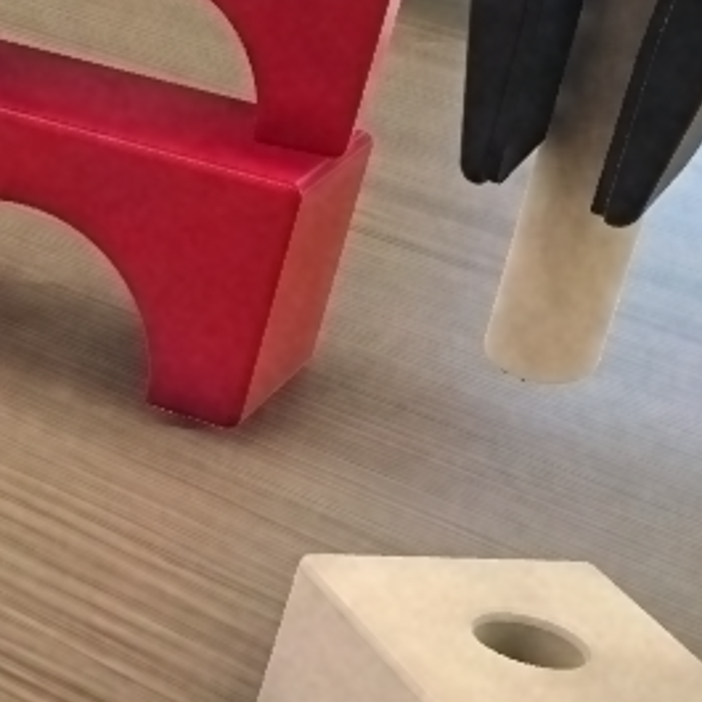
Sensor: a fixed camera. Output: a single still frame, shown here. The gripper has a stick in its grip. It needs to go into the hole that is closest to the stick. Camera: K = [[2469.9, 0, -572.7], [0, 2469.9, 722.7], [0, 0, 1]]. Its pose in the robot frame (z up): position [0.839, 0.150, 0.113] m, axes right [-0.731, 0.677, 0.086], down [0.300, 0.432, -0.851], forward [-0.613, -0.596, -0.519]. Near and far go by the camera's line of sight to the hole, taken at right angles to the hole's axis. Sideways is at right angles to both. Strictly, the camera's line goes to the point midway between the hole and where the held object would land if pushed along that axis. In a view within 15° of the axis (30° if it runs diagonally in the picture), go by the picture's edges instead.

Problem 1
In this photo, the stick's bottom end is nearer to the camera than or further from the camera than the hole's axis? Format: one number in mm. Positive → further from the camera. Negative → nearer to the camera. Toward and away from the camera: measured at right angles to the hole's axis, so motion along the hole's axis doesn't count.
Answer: +3.8
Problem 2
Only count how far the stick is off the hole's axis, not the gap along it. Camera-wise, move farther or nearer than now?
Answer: Nearer
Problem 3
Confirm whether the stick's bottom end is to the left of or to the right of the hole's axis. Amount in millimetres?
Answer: left, 6.8 mm
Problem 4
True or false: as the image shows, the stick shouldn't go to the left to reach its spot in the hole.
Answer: True
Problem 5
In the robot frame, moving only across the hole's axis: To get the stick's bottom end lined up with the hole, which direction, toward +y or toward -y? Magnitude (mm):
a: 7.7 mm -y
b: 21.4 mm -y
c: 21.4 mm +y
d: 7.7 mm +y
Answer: d
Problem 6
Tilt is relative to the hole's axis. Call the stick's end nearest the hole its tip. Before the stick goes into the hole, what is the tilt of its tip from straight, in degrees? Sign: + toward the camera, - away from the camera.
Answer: -15°
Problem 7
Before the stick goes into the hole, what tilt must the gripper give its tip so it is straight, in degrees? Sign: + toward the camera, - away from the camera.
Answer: +15°
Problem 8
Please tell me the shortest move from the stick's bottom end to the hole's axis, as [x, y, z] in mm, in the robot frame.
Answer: [1.4, 7.7, 0.0]
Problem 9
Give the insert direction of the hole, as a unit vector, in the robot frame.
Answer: [0.00, 0.00, -1.00]
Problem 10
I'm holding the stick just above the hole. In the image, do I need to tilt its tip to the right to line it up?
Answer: No
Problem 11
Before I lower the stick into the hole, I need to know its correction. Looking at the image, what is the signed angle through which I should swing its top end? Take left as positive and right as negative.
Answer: -2°
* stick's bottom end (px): x=540, y=355
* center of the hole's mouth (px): x=531, y=637
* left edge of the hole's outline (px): x=474, y=621
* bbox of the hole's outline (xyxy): [474, 611, 589, 665]
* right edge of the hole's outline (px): x=590, y=654
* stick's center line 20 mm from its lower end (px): x=603, y=142
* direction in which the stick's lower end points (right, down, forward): [0.06, 0.72, 0.69]
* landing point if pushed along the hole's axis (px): x=456, y=597
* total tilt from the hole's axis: 15°
